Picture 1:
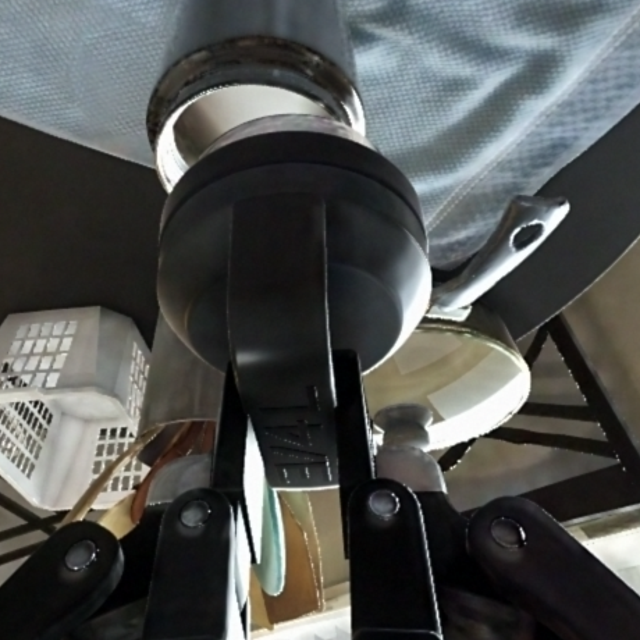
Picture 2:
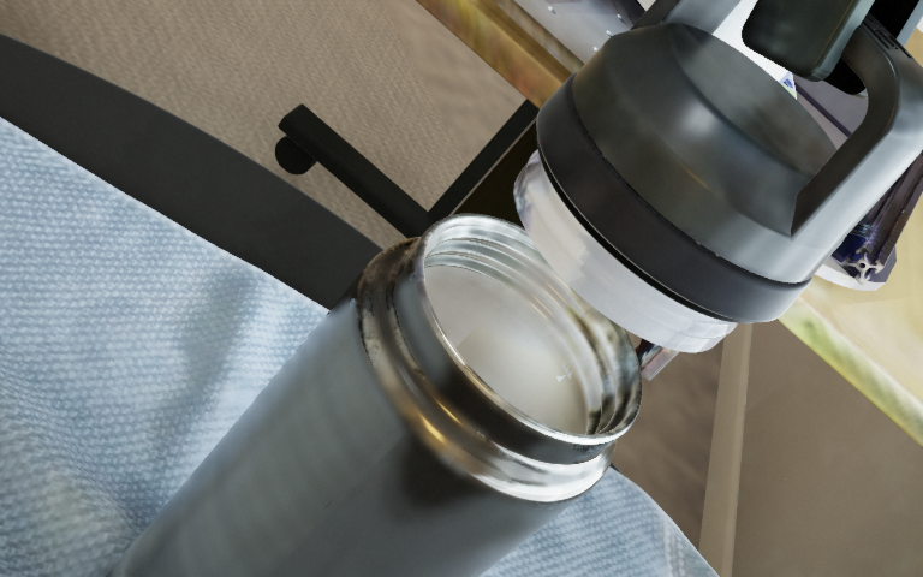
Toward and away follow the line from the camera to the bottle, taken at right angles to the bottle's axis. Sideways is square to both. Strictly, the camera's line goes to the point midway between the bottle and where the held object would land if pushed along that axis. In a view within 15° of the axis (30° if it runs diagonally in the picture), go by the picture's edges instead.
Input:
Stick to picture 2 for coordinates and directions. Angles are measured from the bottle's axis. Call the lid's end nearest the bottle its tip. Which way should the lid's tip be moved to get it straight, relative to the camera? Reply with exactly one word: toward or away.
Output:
away

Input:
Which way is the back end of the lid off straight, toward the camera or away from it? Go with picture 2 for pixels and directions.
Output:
Away from the camera, by 2°.

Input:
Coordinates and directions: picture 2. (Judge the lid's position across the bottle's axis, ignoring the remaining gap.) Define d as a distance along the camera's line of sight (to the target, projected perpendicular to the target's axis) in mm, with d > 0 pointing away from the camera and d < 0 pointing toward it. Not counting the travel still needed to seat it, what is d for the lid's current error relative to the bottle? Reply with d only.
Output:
14.0

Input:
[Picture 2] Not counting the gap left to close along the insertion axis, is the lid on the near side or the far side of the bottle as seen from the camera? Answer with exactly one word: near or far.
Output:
far

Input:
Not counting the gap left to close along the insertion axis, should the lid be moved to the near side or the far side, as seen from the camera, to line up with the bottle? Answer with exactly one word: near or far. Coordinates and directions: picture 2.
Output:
near

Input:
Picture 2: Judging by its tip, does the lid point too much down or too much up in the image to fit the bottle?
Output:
down

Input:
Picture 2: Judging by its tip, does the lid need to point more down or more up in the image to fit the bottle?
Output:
up
